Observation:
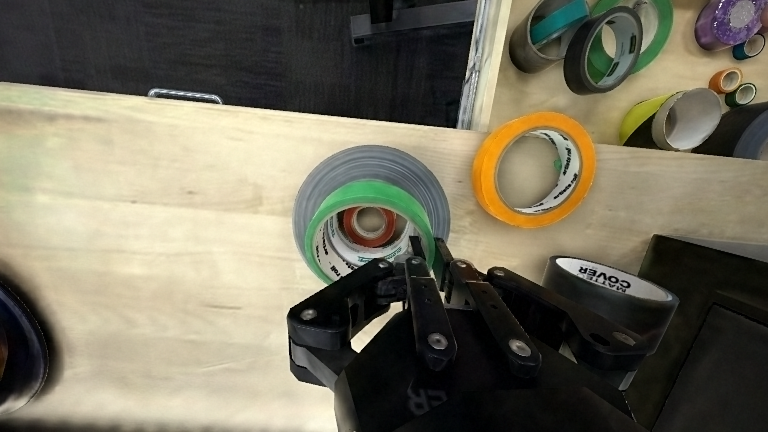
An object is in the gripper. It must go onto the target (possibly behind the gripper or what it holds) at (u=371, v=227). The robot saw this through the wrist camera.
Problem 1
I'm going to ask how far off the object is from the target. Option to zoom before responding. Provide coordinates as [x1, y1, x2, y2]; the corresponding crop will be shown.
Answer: [210, 80, 480, 350]
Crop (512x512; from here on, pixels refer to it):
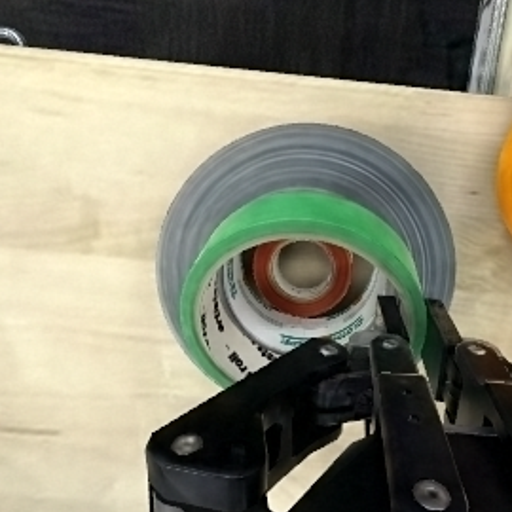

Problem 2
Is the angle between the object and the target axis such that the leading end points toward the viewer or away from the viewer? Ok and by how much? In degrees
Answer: toward, 17.0°

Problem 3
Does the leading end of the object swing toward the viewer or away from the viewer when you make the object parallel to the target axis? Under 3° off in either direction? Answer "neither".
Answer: away

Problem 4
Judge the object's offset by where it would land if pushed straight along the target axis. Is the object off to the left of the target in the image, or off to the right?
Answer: It's off to the right.

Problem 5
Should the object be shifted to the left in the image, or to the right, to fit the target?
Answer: It should be shifted to the left.

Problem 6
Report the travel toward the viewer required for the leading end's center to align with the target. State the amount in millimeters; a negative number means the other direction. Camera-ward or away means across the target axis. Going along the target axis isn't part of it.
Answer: -1

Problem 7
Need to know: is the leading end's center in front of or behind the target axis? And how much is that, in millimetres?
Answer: in front, 1 mm

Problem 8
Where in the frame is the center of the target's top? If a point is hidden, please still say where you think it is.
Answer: [305, 280]

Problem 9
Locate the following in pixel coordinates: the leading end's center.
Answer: [307, 292]

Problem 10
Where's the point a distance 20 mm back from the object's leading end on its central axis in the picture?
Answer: [303, 322]

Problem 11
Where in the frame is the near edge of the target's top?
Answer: [337, 124]

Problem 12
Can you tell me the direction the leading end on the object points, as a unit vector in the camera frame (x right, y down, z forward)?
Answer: [0.04, -0.50, 0.87]

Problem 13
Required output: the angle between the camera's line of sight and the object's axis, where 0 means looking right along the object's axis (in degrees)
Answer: 35.0°

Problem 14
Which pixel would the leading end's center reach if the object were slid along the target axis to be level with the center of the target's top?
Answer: [310, 279]
